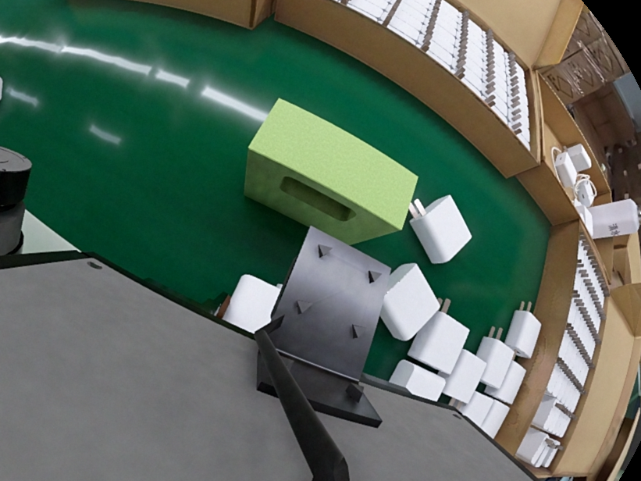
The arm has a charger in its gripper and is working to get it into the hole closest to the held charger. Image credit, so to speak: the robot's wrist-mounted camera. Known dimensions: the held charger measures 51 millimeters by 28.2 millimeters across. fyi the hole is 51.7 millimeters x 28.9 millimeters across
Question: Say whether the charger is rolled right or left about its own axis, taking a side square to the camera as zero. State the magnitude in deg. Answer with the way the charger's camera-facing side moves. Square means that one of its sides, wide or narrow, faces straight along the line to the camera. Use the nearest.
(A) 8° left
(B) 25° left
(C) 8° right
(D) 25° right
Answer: C
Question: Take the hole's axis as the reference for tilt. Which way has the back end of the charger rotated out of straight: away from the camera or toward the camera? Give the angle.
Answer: Toward the camera, 20°
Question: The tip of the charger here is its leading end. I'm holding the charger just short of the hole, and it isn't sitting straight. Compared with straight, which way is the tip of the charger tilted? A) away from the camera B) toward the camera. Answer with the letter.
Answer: A
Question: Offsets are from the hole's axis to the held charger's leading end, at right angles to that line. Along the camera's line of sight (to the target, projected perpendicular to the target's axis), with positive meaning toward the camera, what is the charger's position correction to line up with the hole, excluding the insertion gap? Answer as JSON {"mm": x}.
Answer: {"mm": 7.0}
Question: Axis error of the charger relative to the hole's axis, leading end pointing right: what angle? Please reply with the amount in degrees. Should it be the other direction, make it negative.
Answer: -2
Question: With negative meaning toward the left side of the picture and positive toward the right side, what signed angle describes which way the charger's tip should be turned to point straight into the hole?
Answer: +2°
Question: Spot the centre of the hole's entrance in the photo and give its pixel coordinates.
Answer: (316, 200)
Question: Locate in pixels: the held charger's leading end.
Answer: (277, 296)
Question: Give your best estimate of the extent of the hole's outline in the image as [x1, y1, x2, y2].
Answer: [277, 173, 360, 222]
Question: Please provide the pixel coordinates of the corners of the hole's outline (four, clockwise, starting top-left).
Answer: (284, 173), (360, 214), (342, 222), (277, 188)
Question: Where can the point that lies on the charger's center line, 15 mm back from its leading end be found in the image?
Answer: (268, 317)
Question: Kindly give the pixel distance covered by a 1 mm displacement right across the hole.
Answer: 1.6
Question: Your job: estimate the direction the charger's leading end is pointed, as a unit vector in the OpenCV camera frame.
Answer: [0.36, -0.83, 0.43]
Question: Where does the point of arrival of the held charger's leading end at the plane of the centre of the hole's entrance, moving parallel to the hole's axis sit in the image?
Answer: (319, 205)
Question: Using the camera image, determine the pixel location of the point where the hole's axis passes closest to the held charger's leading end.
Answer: (273, 294)
